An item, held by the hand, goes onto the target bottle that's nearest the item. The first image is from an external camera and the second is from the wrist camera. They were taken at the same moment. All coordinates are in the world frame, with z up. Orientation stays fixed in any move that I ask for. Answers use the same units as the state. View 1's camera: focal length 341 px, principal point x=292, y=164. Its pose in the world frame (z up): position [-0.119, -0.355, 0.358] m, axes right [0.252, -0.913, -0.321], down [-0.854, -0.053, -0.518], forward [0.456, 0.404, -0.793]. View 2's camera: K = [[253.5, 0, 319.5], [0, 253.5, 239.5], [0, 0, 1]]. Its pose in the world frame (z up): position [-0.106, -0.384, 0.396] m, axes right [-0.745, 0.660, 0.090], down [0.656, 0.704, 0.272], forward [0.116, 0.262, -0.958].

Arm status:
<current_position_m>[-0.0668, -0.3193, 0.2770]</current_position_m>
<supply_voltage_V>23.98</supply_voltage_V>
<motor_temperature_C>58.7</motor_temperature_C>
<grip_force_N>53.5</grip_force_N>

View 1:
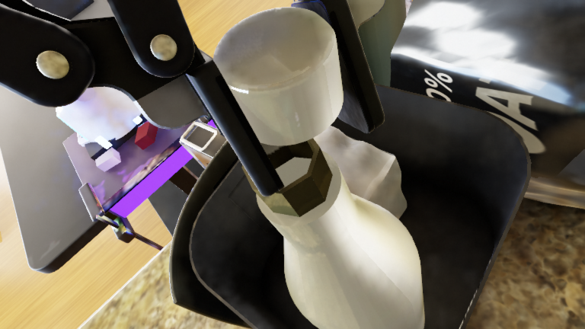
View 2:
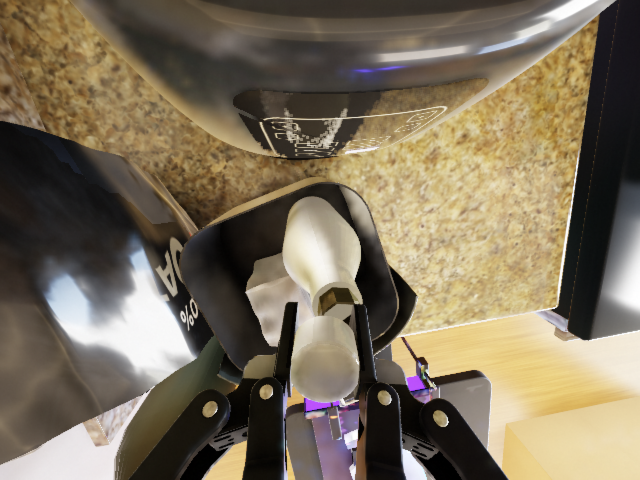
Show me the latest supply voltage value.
23.98 V

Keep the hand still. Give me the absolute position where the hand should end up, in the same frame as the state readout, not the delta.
[-0.0668, -0.3193, 0.2770]

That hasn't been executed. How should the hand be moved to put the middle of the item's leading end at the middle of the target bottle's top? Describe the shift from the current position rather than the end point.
[-0.0105, 0.0048, -0.0133]
